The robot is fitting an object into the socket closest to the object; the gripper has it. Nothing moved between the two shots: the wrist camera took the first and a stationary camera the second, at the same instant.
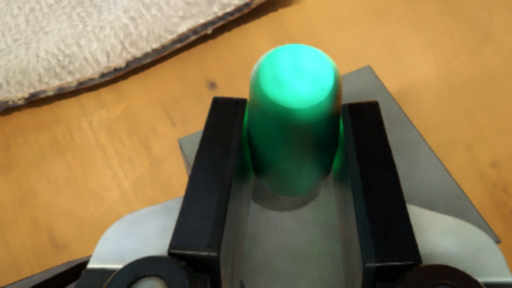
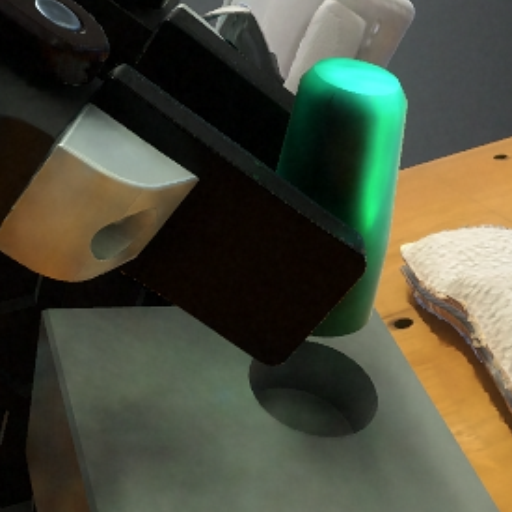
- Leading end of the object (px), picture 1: (291, 157)
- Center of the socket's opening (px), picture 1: (282, 171)
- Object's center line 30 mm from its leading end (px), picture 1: (303, 86)
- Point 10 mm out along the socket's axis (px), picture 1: (284, 152)
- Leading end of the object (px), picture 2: (313, 299)
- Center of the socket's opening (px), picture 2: (314, 386)
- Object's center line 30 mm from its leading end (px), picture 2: (354, 110)
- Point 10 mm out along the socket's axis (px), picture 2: (332, 340)
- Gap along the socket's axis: 17.3 mm
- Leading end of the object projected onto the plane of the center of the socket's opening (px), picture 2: (284, 382)
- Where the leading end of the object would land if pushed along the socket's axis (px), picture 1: (286, 189)
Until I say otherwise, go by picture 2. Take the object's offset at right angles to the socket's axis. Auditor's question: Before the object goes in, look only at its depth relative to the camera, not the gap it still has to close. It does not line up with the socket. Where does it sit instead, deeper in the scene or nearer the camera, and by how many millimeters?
Nearer the camera, 1.7 mm
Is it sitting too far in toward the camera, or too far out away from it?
Too far in toward the camera
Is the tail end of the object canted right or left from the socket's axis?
Left
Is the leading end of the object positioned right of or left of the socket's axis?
Left
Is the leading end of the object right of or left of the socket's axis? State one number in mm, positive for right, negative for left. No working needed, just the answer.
-4.7
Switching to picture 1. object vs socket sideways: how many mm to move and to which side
1.7 mm, left
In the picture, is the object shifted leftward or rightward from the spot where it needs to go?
It's shifted rightward.
